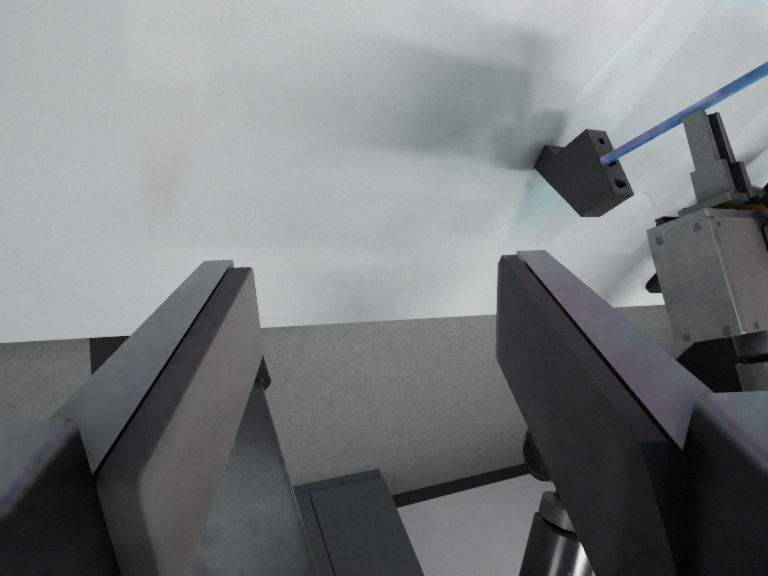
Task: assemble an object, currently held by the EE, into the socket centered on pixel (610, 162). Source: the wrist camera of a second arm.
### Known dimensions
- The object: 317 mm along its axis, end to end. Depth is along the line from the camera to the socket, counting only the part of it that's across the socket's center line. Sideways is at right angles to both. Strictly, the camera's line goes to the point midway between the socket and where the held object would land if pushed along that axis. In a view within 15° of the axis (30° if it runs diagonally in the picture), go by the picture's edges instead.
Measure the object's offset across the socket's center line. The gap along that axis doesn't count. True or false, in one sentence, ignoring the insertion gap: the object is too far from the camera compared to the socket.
False, it is not too far from the camera.
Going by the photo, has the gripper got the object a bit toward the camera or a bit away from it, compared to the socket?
A bit toward the camera, 11.4 mm.
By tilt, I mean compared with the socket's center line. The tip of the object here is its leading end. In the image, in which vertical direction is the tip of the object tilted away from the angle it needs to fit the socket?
Up
